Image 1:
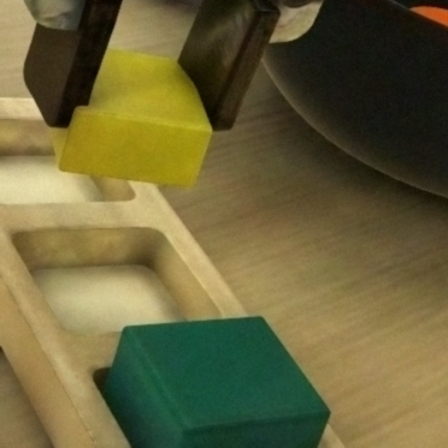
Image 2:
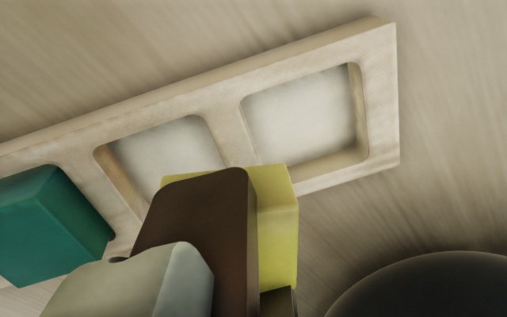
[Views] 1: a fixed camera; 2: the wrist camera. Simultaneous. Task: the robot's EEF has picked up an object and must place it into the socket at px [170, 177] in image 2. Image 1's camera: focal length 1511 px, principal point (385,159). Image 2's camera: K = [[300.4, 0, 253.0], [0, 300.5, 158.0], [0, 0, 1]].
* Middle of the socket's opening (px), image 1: (116,276)
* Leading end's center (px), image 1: (116,144)
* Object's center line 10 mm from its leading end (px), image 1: (127,108)
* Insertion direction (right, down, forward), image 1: [-0.31, 0.84, 0.44]
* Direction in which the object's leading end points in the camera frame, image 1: [-0.34, 0.83, 0.45]
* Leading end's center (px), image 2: (230,211)
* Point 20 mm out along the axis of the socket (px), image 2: (162,218)
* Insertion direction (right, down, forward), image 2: [-0.11, -0.55, 0.83]
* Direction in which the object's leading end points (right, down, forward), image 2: [-0.09, -0.57, 0.82]
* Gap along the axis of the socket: 23.6 mm
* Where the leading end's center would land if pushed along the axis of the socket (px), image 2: (227,165)
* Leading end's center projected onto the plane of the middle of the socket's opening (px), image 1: (93,226)
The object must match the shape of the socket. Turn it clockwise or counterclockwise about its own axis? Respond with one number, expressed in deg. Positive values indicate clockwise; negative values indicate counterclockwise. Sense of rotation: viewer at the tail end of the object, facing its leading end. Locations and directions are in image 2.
-13
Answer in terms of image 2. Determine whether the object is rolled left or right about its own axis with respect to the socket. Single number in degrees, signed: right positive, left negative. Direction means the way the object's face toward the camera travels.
13
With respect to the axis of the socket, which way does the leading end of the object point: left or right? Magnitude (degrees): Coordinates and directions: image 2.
Right, 1 deg
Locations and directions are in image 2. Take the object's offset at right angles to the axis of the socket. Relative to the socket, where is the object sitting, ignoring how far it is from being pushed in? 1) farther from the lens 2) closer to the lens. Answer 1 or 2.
2
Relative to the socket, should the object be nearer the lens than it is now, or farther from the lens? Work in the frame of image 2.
Farther
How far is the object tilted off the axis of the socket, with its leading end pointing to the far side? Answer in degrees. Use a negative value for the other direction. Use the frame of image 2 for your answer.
-1
